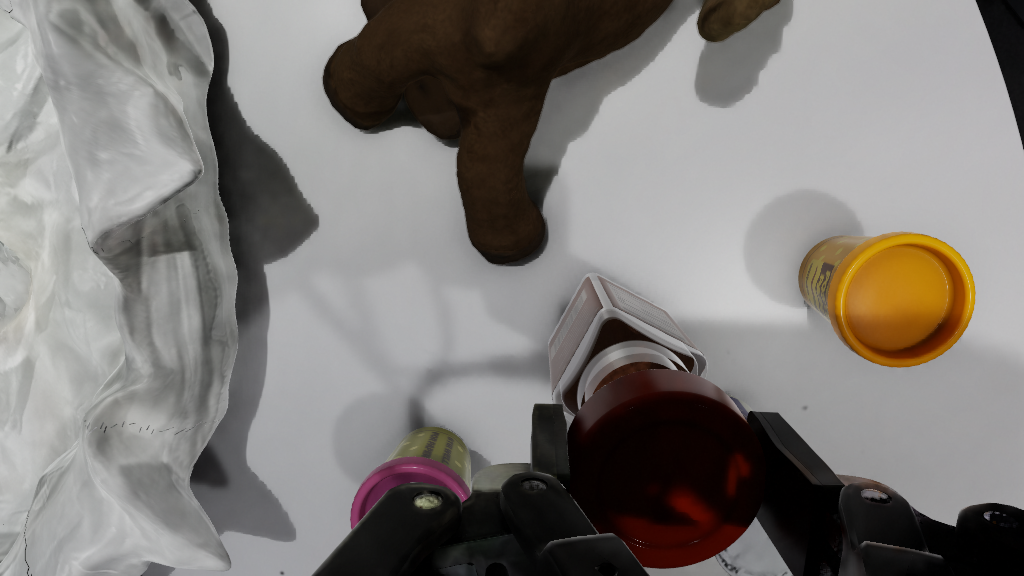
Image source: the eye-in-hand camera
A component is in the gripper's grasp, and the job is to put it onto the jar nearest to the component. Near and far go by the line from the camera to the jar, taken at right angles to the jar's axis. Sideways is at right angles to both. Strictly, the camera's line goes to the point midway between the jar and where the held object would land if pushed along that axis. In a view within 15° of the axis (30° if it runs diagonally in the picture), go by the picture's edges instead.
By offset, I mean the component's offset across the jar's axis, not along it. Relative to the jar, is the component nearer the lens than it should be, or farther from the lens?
Nearer

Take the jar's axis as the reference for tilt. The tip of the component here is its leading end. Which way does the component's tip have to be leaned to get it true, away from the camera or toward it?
Away

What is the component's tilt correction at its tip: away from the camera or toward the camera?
The tip needs 5° away from the camera.

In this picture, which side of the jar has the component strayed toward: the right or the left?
It has strayed toward the left.

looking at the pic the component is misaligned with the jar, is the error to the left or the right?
to the left

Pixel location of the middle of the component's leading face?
[655, 454]

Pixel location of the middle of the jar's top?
[641, 412]

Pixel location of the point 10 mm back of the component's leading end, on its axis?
[664, 476]

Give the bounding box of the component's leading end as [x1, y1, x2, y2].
[563, 368, 749, 534]

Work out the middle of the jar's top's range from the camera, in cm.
21.9 cm

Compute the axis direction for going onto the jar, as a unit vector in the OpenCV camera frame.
[0.03, -0.19, 0.98]

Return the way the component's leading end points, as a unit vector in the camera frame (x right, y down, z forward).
[0.01, -0.26, 0.96]

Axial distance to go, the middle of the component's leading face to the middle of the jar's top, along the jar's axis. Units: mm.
48 mm

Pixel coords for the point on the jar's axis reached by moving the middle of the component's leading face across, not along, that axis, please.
[672, 486]

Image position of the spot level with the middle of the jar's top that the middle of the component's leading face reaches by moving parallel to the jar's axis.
[628, 387]

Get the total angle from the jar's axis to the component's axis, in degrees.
5 degrees
